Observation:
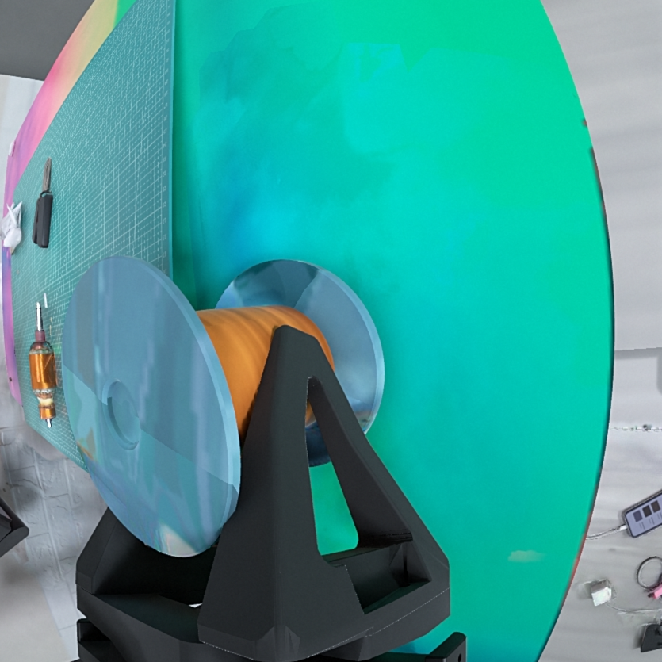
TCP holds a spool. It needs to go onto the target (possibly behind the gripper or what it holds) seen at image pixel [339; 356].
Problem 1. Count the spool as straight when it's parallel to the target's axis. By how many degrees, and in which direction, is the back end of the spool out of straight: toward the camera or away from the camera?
4°, toward the camera

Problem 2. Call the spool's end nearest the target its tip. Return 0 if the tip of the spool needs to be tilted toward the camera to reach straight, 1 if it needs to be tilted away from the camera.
0

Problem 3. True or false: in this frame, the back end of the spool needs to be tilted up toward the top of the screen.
True

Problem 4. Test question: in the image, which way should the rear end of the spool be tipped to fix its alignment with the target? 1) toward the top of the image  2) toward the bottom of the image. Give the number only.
1

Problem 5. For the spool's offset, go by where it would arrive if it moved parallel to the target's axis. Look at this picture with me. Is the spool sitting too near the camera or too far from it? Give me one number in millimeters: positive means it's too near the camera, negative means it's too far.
-7.5 mm
